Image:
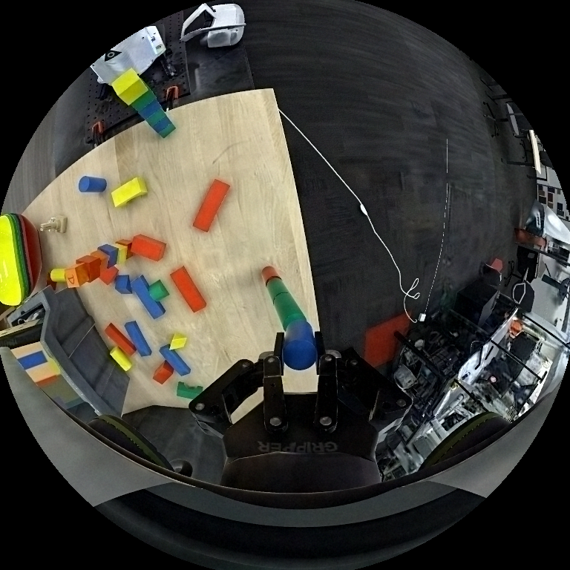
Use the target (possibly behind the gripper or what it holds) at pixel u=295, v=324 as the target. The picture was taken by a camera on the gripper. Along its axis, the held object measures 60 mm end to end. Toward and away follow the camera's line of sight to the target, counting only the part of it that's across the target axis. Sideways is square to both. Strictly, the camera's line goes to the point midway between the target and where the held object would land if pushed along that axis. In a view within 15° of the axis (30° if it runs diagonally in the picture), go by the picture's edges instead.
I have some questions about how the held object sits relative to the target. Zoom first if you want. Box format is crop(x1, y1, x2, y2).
crop(250, 300, 350, 400)
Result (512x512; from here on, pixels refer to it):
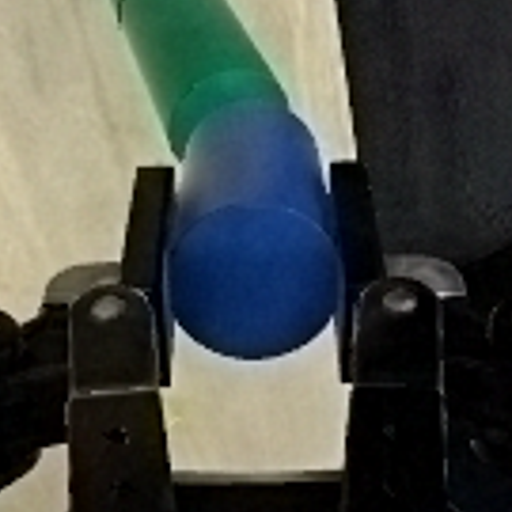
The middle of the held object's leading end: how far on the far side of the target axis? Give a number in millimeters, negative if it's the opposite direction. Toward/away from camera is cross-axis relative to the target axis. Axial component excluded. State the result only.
0.4
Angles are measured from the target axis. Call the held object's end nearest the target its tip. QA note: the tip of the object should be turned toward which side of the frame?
Left
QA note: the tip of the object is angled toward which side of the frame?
Right
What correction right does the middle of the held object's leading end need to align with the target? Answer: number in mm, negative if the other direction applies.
-0.3
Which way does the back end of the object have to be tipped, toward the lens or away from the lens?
Away from the lens
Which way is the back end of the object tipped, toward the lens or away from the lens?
Toward the lens
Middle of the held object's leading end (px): [251, 163]
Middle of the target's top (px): [230, 126]
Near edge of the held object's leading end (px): [225, 104]
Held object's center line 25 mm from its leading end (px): [252, 206]
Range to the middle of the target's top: 23.8 cm
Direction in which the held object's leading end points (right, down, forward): [0.06, -0.11, 0.99]
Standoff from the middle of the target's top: 15.3 mm
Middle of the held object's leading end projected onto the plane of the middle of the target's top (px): [232, 126]
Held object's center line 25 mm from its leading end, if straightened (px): [288, 233]
